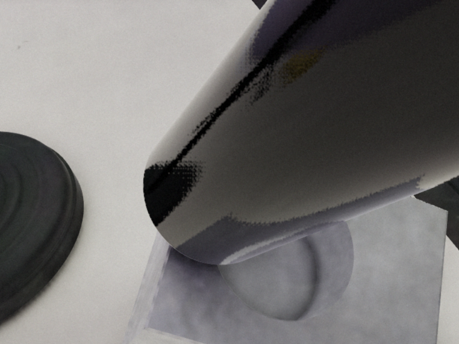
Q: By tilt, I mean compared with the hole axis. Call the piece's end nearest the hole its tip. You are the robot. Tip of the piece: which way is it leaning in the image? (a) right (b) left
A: b
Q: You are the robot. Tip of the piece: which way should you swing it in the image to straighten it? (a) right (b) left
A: a
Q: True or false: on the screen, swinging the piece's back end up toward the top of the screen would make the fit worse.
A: False
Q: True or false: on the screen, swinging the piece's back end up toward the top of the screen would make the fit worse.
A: False
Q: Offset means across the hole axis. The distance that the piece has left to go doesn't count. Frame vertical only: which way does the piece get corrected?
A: Toward the bottom
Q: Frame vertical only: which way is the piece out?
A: Toward the top
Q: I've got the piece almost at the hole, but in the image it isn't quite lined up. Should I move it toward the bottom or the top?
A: bottom
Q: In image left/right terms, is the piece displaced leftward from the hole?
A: Yes
